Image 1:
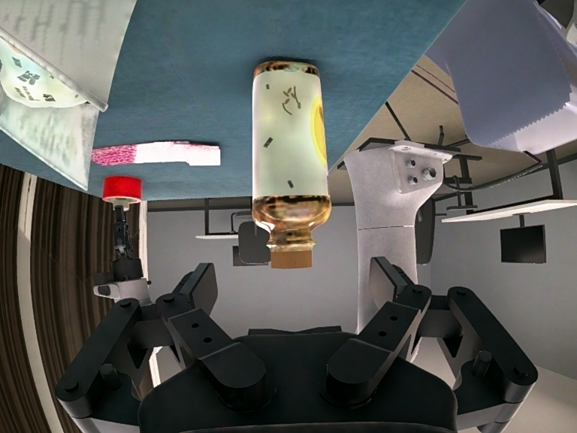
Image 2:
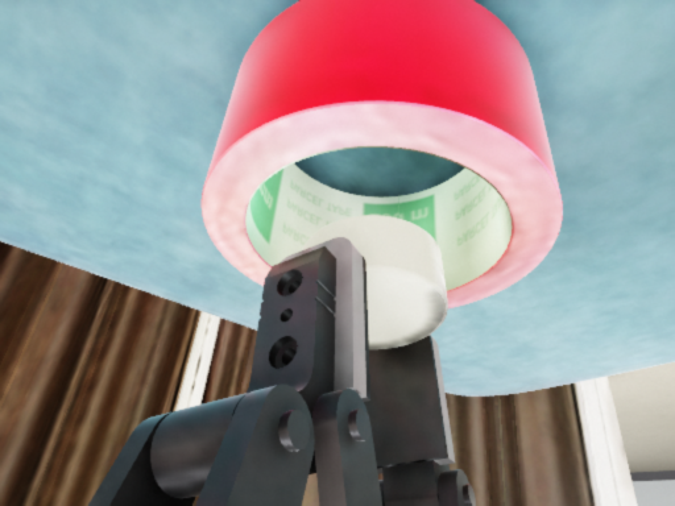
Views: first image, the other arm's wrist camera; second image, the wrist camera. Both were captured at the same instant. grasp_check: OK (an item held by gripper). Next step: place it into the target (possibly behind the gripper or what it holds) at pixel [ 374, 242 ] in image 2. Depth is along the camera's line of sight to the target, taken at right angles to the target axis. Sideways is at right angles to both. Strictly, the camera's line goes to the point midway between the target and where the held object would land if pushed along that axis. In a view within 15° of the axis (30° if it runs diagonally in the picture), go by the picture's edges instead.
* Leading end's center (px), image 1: x=120, y=202
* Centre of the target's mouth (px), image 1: x=121, y=200
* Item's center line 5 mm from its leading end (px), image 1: x=121, y=204
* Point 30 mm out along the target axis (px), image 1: x=121, y=212
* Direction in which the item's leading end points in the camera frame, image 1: [-0.16, -0.98, 0.13]
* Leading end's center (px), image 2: x=370, y=261
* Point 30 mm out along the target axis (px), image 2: x=370, y=339
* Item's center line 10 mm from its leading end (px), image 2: x=370, y=289
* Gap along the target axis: 4.7 mm
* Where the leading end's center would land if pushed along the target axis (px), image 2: x=370, y=248
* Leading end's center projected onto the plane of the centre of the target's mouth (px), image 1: x=121, y=200

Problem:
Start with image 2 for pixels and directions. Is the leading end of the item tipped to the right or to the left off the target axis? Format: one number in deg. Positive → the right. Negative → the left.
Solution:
-3

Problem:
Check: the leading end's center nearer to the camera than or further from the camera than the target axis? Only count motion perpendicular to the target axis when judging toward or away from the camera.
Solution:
Further

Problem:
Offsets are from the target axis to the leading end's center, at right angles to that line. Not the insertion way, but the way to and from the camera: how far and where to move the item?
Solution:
3.2 mm closer to the camera

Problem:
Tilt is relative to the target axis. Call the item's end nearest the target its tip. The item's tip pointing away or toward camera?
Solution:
away

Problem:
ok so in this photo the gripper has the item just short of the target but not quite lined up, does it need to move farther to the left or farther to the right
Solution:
farther to the right

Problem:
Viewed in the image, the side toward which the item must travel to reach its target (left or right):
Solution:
Right

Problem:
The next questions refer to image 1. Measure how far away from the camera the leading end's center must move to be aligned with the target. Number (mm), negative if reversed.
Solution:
-2.6

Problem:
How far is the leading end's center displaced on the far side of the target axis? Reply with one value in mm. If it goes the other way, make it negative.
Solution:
2.6
